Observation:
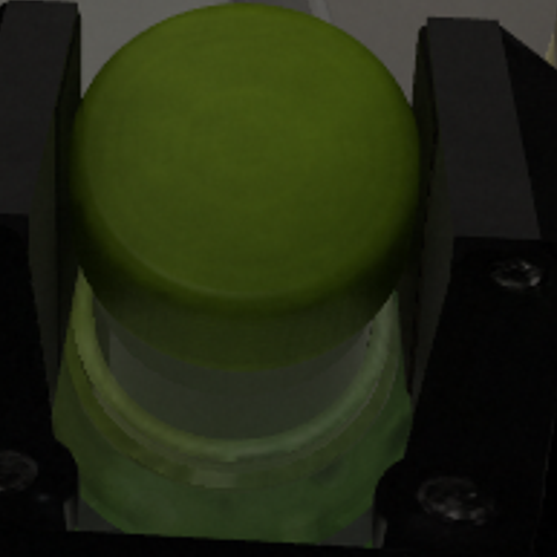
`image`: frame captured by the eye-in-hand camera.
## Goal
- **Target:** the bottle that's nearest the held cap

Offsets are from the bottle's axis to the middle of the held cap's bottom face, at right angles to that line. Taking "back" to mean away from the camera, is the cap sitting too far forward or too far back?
too far back

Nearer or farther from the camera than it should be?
farther

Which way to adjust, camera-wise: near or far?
Near.
